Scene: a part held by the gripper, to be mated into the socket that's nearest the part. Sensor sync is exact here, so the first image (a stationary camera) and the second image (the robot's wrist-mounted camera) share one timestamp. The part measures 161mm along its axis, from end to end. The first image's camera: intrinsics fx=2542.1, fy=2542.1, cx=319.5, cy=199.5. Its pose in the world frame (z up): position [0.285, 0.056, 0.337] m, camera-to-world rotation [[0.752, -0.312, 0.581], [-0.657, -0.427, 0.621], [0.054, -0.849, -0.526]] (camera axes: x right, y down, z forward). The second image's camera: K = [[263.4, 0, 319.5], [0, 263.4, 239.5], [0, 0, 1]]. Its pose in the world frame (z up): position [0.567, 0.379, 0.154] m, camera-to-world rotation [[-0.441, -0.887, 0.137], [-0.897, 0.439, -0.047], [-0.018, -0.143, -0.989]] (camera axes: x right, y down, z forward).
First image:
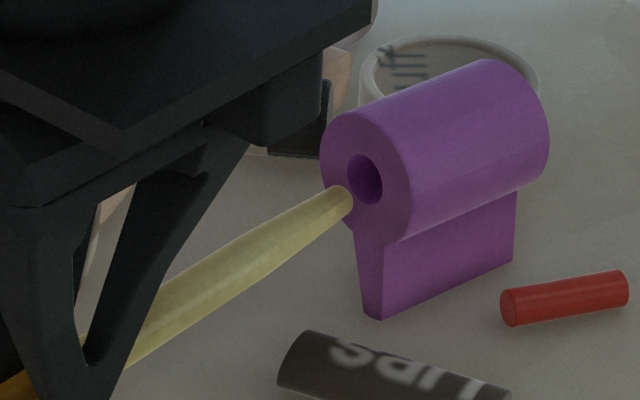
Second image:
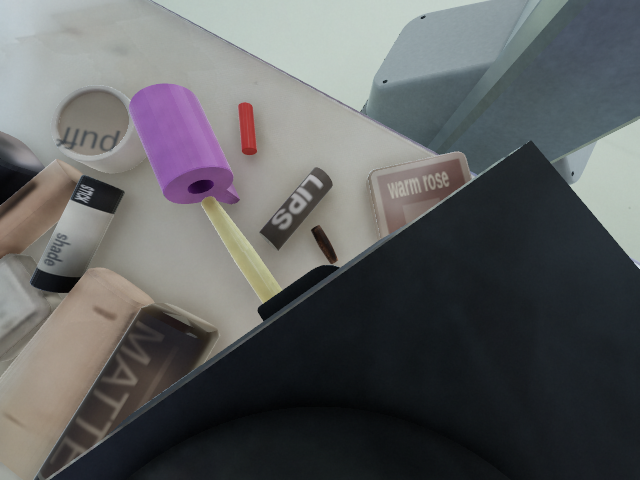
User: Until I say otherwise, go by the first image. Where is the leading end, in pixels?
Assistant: (343, 197)

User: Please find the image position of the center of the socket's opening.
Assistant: (364, 179)

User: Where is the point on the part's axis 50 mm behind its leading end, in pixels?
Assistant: (199, 293)

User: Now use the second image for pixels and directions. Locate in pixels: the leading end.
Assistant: (206, 199)

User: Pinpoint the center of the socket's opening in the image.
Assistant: (201, 186)

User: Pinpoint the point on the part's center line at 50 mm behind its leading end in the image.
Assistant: (266, 284)

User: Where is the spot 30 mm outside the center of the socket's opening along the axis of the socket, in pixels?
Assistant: (225, 243)

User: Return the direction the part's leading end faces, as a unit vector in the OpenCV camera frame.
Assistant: [-0.59, -0.80, 0.09]

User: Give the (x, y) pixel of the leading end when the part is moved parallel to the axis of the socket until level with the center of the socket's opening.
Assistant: (202, 189)

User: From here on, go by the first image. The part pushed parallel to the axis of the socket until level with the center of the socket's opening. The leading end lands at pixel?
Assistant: (361, 190)

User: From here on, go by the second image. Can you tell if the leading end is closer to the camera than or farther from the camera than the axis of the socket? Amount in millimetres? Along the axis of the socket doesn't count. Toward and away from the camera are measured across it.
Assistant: farther, 3.2 mm

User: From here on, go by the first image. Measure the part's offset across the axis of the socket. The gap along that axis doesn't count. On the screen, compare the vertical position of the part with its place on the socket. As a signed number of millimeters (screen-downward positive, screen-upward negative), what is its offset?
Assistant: +1.9 mm
